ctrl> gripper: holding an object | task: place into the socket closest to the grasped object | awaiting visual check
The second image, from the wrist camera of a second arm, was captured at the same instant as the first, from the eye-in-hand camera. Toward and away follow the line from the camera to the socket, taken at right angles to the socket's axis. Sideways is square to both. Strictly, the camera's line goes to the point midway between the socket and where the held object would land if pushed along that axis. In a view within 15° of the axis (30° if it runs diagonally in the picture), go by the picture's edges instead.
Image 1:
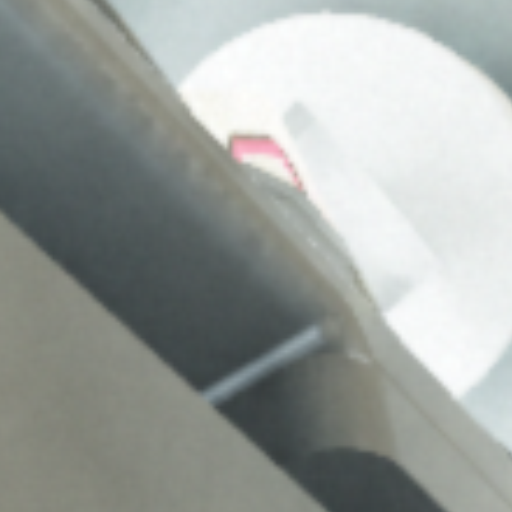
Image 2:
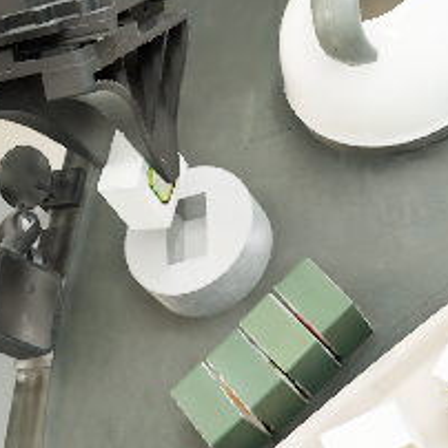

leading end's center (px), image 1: (263, 236)

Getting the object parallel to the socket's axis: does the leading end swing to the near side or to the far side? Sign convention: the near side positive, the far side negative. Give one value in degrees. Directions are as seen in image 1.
+1
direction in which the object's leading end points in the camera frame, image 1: [0.35, -0.01, 0.94]
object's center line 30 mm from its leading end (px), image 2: (133, 162)
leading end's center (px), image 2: (159, 197)
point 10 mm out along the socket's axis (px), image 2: (178, 218)

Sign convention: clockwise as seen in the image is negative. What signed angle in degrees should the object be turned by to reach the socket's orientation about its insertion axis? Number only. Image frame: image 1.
14

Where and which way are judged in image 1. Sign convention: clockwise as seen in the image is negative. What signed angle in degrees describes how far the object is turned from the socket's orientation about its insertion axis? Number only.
-14
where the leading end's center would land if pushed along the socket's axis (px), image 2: (186, 227)
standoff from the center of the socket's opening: 0.0311 m
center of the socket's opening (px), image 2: (186, 228)
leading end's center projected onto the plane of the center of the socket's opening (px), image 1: (322, 225)
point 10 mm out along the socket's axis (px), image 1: (303, 225)
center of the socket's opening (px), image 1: (320, 222)
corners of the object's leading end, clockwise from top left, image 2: (151, 167), (187, 165), (169, 228), (132, 230)
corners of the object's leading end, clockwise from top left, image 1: (150, 158), (266, 91), (386, 319), (259, 379)

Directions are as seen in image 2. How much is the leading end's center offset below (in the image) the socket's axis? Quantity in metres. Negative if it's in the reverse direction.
-0.0004
